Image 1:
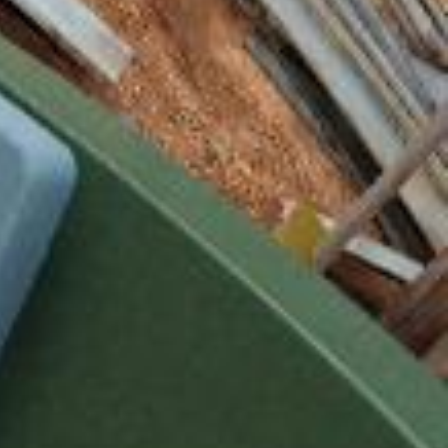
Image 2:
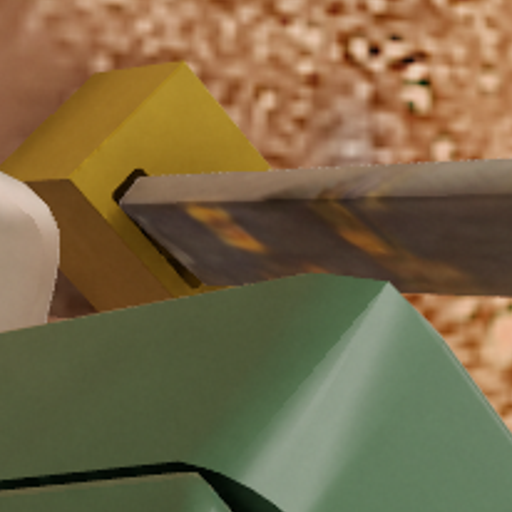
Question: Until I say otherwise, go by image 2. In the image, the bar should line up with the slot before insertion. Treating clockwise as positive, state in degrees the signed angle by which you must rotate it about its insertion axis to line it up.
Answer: +6°

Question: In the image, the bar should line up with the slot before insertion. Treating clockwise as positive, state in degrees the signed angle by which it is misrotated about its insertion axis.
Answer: -6°

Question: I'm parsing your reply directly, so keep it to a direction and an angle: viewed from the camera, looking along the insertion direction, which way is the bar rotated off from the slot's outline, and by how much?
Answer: counterclockwise 6°
